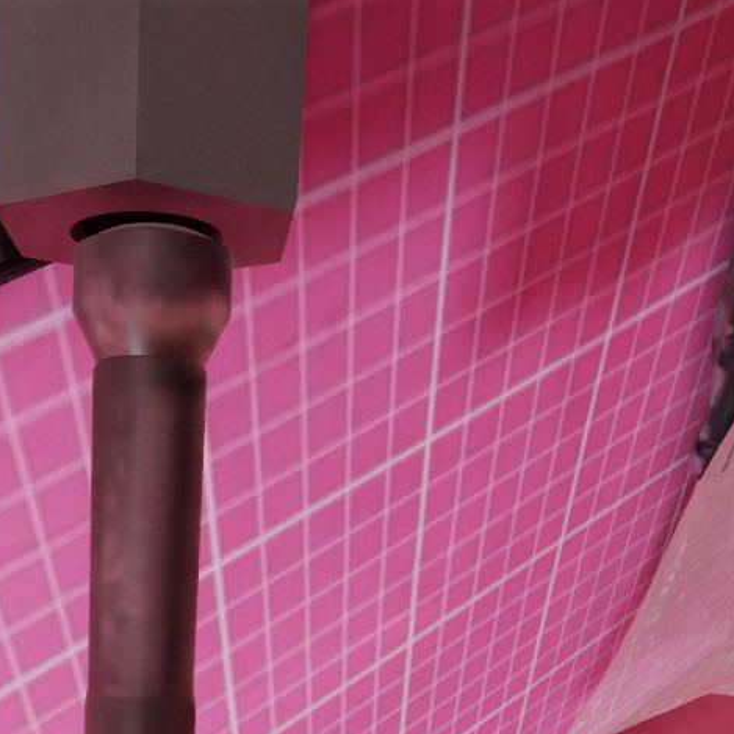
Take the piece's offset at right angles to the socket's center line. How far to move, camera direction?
9.2 mm away from the camera.
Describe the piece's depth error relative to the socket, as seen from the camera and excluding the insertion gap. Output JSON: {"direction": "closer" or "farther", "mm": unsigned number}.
{"direction": "closer", "mm": 9.2}
